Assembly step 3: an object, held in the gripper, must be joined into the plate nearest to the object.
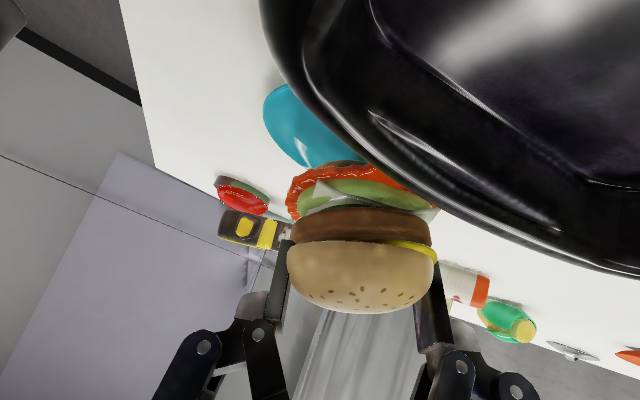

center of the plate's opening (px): (351, 156)
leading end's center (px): (348, 181)
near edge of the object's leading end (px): (356, 157)
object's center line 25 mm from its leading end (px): (347, 224)
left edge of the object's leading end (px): (306, 176)
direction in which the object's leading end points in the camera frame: [0.07, -0.90, 0.43]
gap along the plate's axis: 7.9 mm
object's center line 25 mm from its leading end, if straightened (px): (331, 223)
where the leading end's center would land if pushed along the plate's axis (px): (353, 169)

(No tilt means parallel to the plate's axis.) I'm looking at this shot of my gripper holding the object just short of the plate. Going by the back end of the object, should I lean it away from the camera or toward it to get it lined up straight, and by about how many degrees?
Away from the camera, 10°

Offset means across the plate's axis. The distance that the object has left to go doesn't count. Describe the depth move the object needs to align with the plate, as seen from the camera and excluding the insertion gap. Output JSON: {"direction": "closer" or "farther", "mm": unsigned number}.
{"direction": "closer", "mm": 12.9}

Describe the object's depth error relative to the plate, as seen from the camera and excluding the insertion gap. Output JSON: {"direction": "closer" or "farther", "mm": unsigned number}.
{"direction": "farther", "mm": 12.9}
